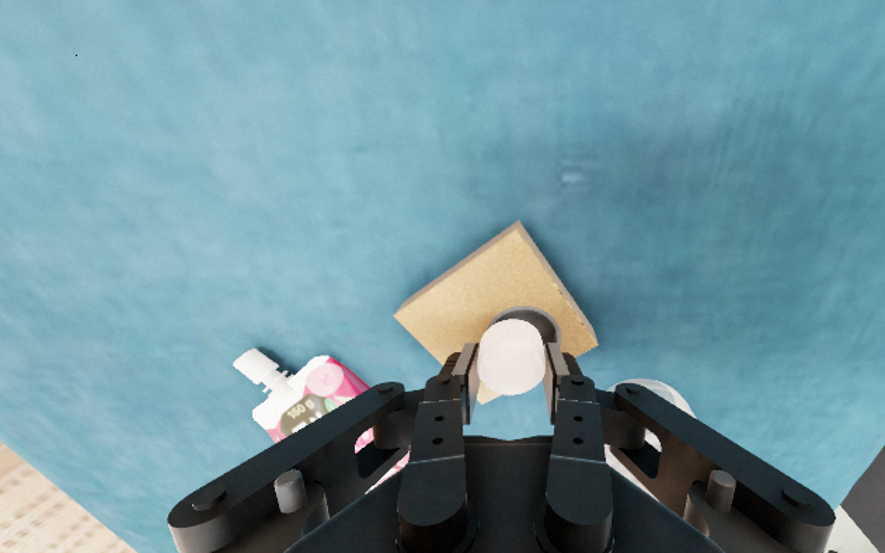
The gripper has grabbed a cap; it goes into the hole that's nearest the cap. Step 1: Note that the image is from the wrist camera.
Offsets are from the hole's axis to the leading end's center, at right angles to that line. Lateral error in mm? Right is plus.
-6.0 mm

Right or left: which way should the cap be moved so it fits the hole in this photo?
right

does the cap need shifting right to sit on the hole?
yes

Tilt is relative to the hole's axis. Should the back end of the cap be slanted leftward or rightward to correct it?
It should be slanted leftward.

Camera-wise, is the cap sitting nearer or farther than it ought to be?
nearer

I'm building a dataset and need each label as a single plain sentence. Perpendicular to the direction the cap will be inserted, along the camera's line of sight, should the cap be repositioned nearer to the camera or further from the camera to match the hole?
It should be repositioned further from the camera.
